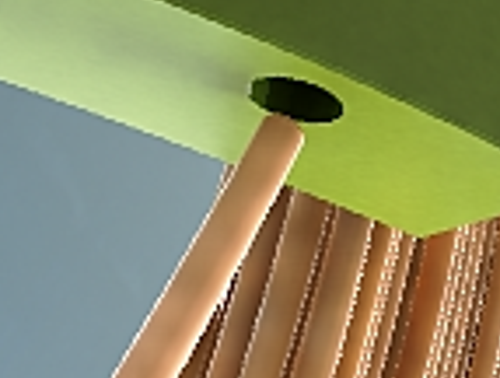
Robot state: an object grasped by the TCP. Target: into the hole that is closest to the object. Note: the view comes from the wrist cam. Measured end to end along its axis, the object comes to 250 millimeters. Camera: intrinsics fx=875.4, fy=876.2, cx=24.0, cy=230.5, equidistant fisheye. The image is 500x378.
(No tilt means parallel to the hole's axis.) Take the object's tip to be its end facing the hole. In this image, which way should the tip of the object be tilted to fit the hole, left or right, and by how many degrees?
Left, 14 degrees
